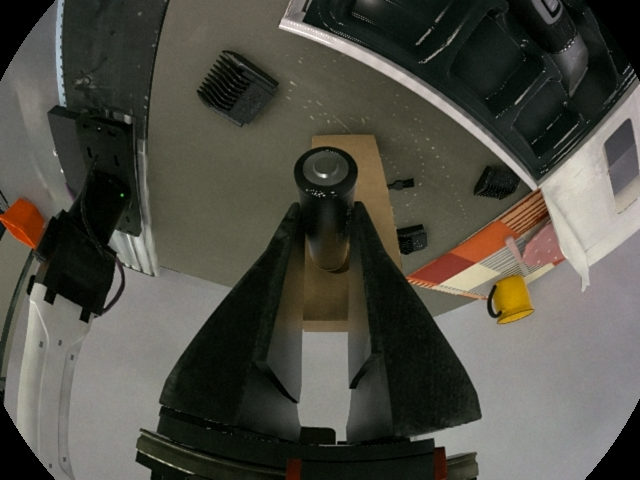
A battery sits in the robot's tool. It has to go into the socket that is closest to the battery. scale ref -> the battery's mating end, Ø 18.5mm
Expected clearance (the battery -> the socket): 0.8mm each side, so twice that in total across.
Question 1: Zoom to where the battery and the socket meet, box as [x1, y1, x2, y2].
[250, 150, 410, 310]
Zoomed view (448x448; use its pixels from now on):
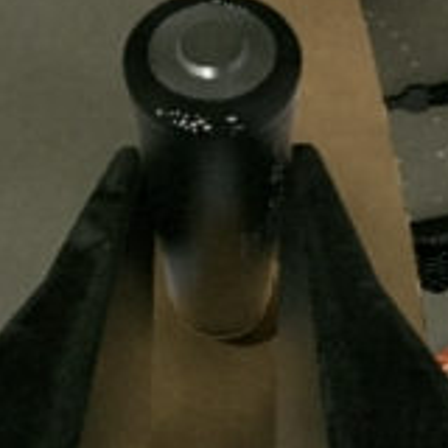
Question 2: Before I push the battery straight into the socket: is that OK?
Not yet. Swing the battery's back end 10 degrees away from the camera, pivoting on its leading end. Move the battery 4.3 mm right. Then slide it straight in.
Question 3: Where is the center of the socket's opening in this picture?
(243, 298)
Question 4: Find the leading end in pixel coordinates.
(220, 291)
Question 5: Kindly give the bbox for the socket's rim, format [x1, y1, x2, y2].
[190, 253, 296, 346]
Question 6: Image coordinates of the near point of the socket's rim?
(246, 346)
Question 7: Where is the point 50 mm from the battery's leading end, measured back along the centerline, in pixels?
(215, 143)
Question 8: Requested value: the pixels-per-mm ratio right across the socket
5.4
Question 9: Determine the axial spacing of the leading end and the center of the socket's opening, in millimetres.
2.3 mm
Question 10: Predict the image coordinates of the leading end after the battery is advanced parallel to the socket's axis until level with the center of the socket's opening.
(220, 297)
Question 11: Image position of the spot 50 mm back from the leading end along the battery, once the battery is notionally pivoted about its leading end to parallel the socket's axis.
(202, 87)
